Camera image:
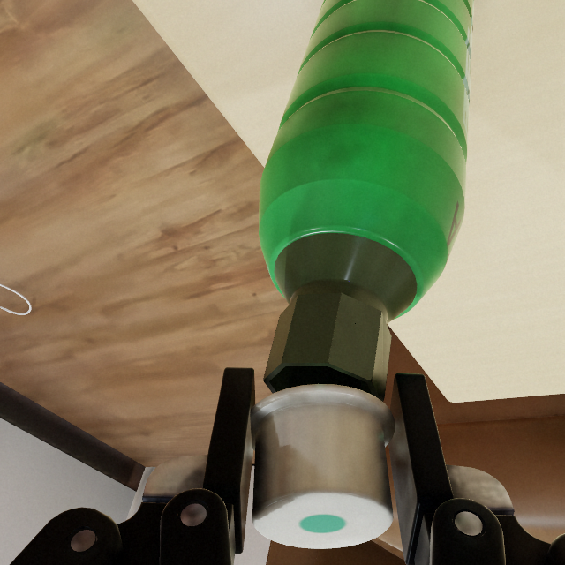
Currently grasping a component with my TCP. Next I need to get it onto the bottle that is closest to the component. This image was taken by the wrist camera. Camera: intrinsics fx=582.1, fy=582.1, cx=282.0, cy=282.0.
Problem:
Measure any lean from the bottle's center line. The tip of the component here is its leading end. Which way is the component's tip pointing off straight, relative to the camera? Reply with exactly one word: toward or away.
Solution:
away
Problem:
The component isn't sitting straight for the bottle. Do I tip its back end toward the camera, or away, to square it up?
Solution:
Away
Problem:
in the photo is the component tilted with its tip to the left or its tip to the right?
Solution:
left
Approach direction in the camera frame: [0.21, -0.78, 0.59]
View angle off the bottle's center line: 63°
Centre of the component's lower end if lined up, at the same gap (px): (317, 418)
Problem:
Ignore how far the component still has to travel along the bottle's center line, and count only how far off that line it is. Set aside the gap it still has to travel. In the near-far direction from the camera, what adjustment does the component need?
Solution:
Move it nearer the camera.
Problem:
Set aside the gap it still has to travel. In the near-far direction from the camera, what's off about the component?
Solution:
It's too far from the camera.
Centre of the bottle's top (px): (322, 392)
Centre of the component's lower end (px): (318, 425)
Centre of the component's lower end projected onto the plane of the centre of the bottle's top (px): (323, 400)
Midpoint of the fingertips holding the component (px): (321, 398)
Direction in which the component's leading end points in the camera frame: [0.00, -0.72, 0.70]
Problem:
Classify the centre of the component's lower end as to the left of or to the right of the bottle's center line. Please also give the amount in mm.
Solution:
1 mm right
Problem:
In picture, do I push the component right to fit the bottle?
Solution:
No
